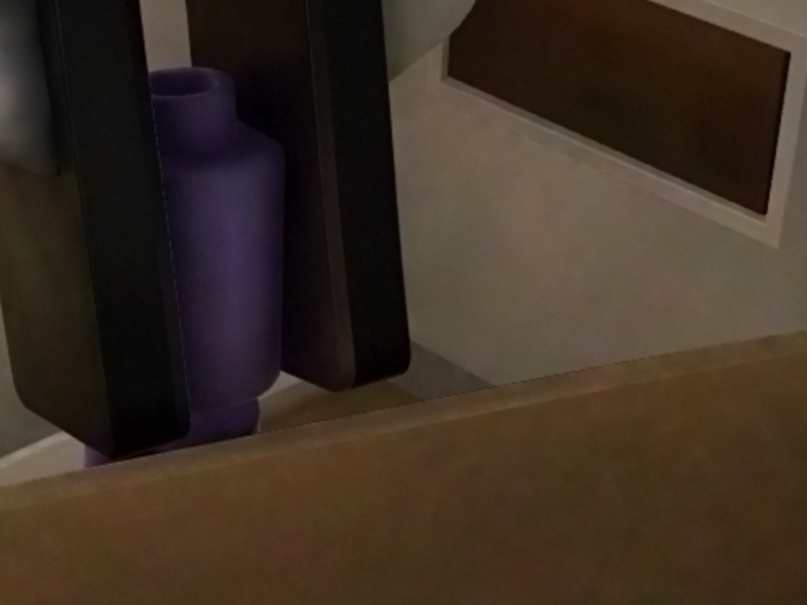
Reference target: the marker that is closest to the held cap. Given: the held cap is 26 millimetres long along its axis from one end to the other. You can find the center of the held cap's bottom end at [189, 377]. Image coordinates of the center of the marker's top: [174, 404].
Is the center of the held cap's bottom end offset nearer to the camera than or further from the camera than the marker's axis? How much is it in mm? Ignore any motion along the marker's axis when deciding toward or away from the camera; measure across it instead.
Nearer, 7 mm
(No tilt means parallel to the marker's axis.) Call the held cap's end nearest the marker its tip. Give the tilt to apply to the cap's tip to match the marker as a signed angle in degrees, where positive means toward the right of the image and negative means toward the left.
-5°
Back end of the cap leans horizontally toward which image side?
Left
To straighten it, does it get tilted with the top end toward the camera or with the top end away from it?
Top toward
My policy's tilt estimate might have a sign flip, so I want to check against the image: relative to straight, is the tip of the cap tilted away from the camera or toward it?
The tip is tilted toward the camera.
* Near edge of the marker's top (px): [171, 454]
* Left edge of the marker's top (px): [87, 402]
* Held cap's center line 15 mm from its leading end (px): [181, 213]
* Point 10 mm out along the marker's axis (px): [177, 309]
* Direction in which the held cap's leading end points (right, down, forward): [0.09, 0.86, 0.50]
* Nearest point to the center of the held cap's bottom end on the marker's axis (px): [176, 335]
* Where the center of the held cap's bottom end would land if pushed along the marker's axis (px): [186, 447]
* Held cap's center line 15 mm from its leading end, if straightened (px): [195, 222]
